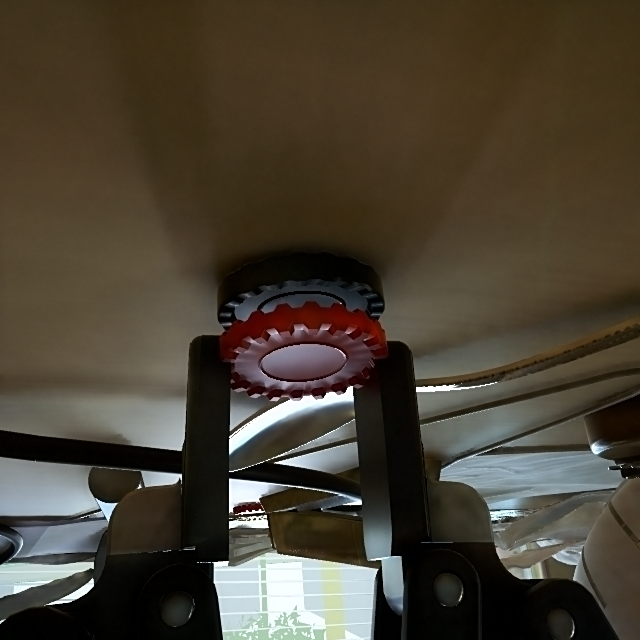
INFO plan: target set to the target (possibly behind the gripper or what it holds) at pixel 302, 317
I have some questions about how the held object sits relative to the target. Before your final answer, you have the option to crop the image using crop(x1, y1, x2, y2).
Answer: crop(190, 180, 470, 460)
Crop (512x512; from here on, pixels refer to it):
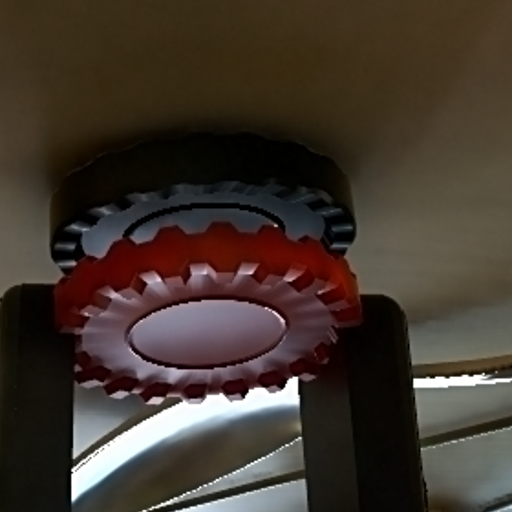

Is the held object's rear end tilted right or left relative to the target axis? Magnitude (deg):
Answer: right, 1 degree

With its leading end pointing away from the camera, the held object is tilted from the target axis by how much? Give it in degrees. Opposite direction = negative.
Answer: +7
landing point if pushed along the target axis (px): [201, 258]
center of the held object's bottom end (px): [204, 299]

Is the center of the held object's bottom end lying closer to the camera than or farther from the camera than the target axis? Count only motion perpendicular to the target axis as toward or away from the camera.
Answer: farther

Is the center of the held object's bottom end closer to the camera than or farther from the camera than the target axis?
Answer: farther
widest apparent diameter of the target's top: 307 px
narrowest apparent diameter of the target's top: 122 px
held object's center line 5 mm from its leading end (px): [208, 343]

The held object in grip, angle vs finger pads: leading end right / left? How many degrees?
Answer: left, 1 degree
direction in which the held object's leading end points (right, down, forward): [-0.09, -0.87, 0.49]
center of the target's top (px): [204, 251]
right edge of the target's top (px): [357, 240]
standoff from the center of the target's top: 4.7 mm
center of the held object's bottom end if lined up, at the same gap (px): [207, 293]
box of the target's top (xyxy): [50, 182, 356, 306]
